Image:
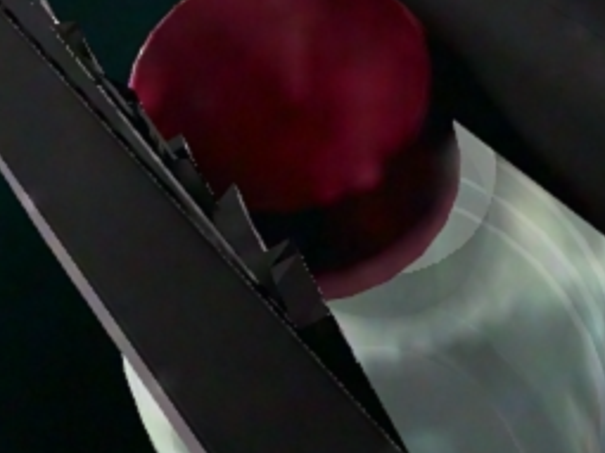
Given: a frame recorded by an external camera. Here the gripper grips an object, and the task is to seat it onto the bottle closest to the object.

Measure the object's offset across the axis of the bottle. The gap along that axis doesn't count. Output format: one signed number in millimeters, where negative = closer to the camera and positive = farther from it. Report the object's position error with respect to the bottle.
-5

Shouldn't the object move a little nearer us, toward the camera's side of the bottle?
No

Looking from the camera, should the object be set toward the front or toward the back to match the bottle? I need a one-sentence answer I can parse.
It should be set toward the back.

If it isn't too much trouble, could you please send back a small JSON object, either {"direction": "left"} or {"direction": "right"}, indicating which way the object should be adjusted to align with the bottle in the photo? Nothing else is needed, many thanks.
{"direction": "right"}

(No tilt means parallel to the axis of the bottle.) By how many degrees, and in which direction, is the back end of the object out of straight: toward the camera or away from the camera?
9°, away from the camera

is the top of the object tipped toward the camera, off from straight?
no

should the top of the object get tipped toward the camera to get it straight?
yes

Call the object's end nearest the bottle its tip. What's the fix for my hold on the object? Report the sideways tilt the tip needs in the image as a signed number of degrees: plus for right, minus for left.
-8°

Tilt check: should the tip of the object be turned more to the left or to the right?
left
